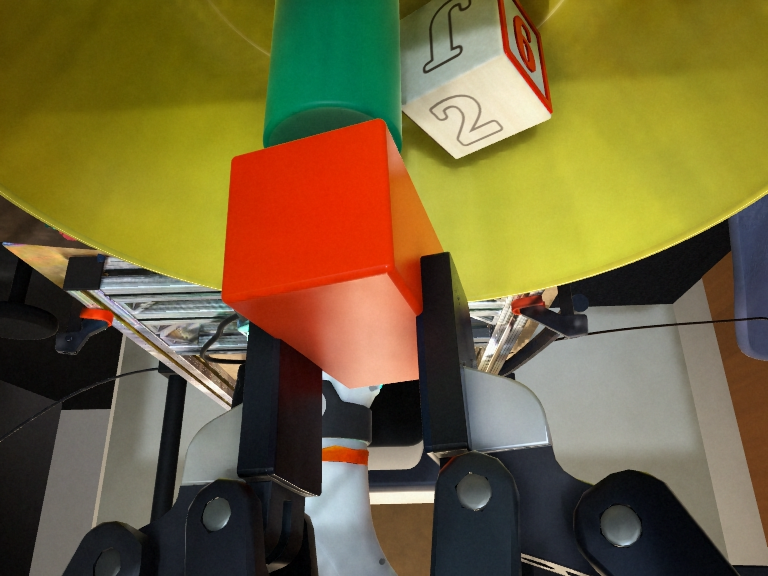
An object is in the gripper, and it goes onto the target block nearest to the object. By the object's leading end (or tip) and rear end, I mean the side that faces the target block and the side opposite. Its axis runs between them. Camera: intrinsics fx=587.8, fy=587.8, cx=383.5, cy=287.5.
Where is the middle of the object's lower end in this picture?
(359, 217)
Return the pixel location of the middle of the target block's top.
(333, 151)
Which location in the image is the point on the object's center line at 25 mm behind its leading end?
(365, 324)
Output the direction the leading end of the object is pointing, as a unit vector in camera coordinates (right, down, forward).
[-0.06, -0.91, 0.42]
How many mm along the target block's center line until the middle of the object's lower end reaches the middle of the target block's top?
8 mm
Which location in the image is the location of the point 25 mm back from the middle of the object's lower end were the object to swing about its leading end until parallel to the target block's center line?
(359, 326)
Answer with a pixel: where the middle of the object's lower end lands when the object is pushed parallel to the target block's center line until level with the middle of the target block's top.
(359, 183)
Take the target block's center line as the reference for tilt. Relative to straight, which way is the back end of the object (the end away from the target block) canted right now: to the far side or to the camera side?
Camera side
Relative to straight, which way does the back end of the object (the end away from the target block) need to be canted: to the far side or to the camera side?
Far side
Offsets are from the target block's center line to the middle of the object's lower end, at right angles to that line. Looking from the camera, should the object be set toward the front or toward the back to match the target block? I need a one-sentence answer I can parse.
It should be set toward the front.
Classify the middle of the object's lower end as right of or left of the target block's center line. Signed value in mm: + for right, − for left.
6
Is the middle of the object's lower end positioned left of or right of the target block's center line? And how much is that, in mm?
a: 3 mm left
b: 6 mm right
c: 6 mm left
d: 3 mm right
b
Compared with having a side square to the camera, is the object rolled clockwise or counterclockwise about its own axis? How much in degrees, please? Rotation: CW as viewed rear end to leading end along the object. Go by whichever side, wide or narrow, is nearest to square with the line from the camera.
counterclockwise, 17°
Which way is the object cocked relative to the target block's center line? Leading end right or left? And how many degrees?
left, 2°
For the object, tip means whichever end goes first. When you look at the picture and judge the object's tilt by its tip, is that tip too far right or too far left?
The tip is too far left.
